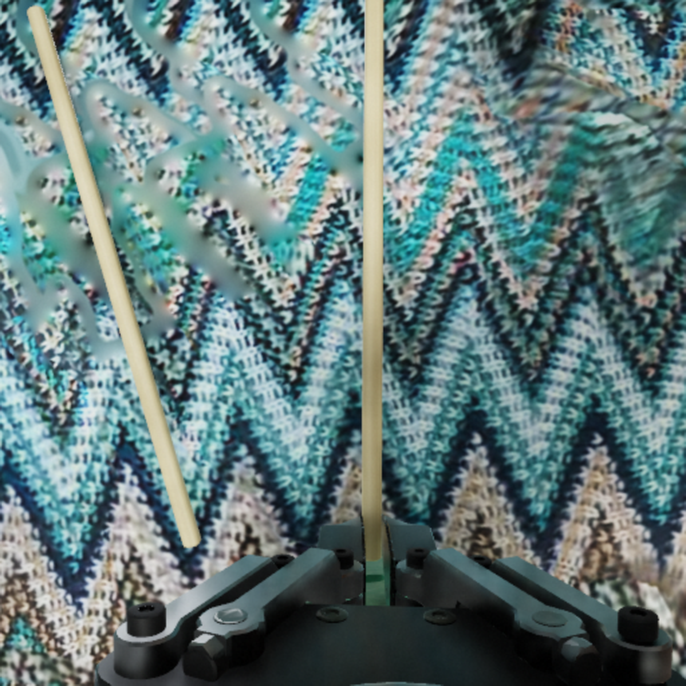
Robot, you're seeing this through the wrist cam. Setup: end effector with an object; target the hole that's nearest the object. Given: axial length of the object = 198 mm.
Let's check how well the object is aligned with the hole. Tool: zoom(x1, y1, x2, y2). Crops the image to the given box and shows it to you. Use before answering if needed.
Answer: zoom(250, 450, 430, 630)
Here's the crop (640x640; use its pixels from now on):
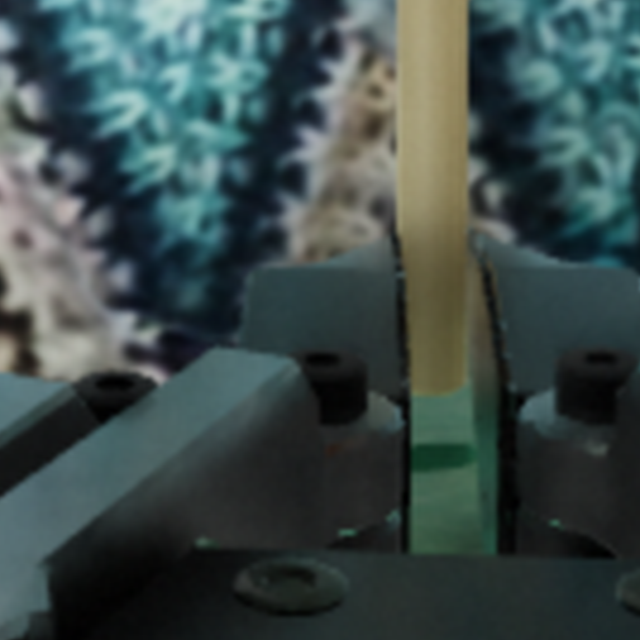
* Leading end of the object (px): (430, 391)
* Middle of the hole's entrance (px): (435, 456)
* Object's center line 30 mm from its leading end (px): (432, 45)
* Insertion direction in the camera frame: [0.08, 1.00, 0.00]
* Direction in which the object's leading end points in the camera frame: [-0.01, 1.00, -0.06]
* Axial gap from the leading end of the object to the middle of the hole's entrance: 4.7 mm
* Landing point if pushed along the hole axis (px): (435, 444)
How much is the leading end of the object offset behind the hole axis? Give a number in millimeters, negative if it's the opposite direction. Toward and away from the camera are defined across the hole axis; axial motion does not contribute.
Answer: 3.2
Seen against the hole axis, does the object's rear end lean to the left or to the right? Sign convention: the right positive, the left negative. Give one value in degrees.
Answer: 5
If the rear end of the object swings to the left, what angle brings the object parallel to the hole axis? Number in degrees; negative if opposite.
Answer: 5
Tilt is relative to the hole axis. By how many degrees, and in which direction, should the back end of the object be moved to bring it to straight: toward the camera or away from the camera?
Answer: 3°, toward the camera
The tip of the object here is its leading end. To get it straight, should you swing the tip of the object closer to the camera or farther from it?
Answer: farther
